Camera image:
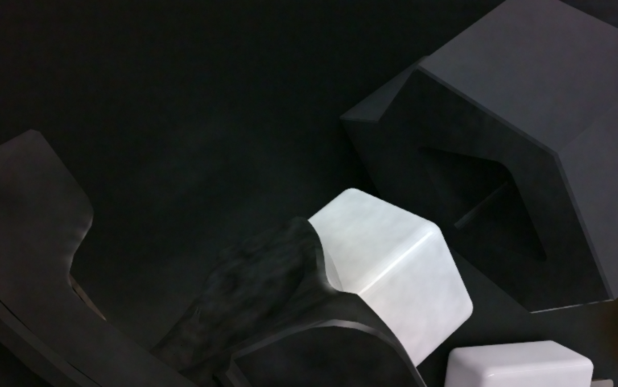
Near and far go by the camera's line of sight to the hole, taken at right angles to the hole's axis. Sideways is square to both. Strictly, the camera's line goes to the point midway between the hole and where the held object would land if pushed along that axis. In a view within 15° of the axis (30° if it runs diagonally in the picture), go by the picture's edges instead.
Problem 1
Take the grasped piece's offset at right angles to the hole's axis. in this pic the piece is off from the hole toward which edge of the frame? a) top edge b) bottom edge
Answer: a

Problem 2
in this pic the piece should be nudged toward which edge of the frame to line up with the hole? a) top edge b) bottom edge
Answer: b

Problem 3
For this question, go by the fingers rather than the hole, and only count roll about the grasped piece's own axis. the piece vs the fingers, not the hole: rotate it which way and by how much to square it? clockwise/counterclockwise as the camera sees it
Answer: counterclockwise, 7°

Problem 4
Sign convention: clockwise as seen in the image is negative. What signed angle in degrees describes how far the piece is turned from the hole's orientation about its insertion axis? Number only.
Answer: -6

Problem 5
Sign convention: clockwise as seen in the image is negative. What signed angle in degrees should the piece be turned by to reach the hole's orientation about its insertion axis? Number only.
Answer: 6

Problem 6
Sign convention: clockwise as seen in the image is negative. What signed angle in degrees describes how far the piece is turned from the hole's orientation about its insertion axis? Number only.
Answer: -6

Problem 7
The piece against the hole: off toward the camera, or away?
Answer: toward the camera
